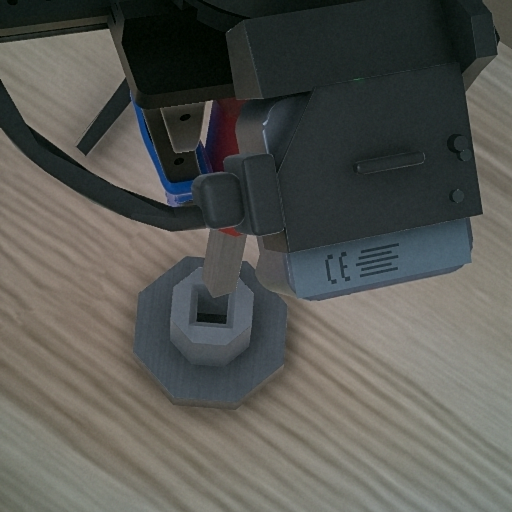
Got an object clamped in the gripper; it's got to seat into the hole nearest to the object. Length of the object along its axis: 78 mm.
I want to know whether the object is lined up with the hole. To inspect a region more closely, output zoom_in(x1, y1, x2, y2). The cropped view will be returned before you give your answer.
zoom_in(110, 190, 310, 390)
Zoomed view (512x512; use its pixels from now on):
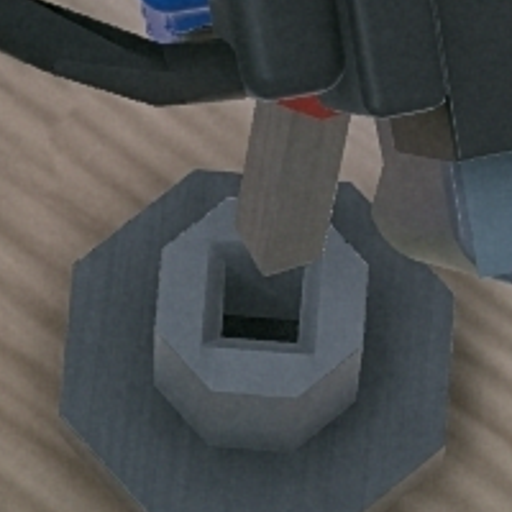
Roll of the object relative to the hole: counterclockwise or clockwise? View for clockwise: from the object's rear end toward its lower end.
counterclockwise
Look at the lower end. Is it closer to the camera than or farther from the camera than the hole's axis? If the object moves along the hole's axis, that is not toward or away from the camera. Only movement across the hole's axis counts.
closer
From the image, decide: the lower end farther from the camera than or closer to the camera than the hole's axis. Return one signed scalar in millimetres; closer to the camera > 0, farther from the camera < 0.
5
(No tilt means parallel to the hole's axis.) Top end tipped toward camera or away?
away
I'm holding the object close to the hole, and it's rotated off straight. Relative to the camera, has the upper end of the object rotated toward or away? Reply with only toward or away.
away
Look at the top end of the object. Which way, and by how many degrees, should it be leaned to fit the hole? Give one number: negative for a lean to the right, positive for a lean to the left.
+4°
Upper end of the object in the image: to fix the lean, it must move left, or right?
left
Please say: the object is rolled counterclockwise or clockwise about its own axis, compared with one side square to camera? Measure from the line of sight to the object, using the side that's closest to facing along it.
counterclockwise
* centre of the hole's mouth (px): (262,297)
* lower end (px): (276,250)
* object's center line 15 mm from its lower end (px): (292,164)
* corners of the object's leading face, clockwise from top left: (233,235), (291,217), (319,265), (261,283)
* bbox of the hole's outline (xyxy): [205, 244, 318, 350]
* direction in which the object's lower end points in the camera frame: [-0.13, 0.63, 0.77]
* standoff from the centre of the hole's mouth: 28 mm
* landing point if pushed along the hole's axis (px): (270,335)
